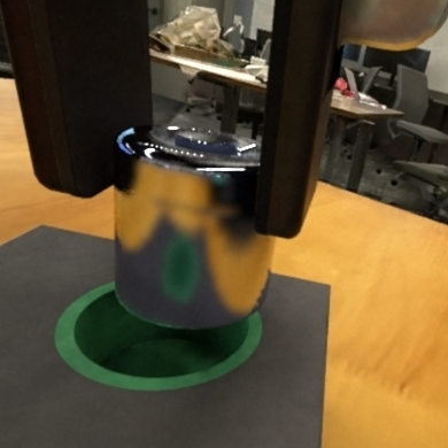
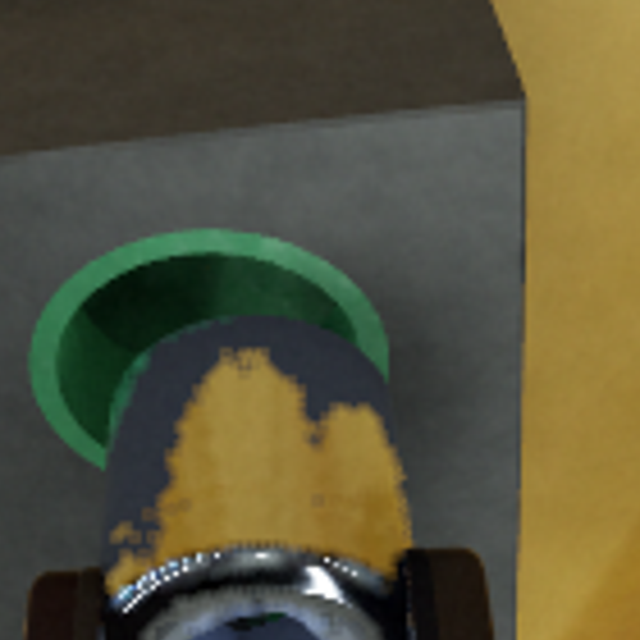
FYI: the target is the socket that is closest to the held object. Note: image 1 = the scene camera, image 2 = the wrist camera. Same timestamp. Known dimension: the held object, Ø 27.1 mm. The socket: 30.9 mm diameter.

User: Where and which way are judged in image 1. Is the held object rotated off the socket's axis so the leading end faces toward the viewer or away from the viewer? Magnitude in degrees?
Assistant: 1° toward

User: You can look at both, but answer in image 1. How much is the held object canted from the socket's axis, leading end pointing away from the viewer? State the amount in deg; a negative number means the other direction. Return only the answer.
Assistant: -1
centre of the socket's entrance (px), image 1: (169, 320)
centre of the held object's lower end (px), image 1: (196, 287)
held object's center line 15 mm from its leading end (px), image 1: (202, 215)
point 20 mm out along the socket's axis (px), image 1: (176, 229)
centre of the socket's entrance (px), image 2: (209, 374)
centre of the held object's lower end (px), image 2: (252, 419)
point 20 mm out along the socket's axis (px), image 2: (212, 527)
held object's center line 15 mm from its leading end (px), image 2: (255, 541)
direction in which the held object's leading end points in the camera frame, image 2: [-0.11, -0.63, 0.77]
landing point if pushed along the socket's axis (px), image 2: (249, 361)
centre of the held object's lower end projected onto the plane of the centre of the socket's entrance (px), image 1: (192, 321)
